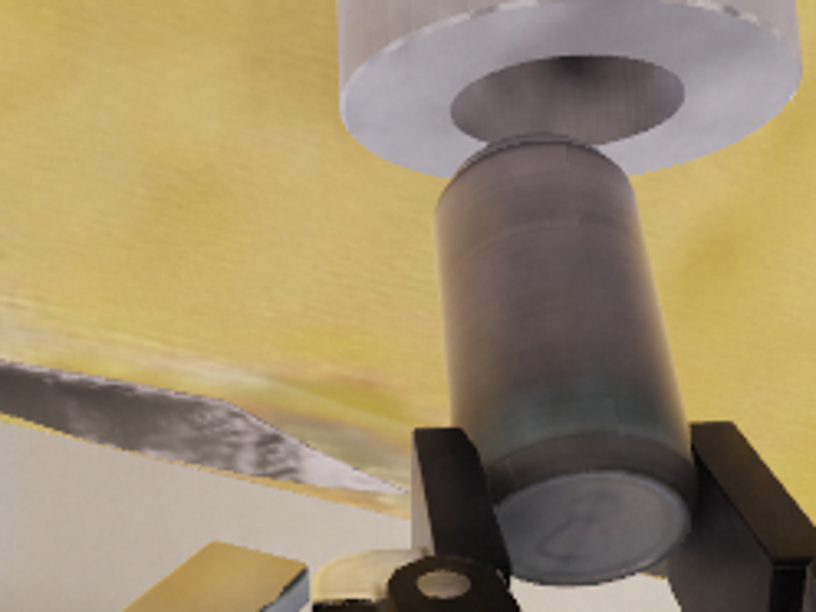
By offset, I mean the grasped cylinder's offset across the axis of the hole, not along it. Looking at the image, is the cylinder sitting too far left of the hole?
Yes

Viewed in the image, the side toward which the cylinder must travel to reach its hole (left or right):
Right

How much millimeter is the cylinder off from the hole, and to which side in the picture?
5.5 mm to the left

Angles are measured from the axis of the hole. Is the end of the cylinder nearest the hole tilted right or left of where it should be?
left

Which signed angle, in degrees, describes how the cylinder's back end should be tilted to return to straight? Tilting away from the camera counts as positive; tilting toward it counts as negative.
+27°
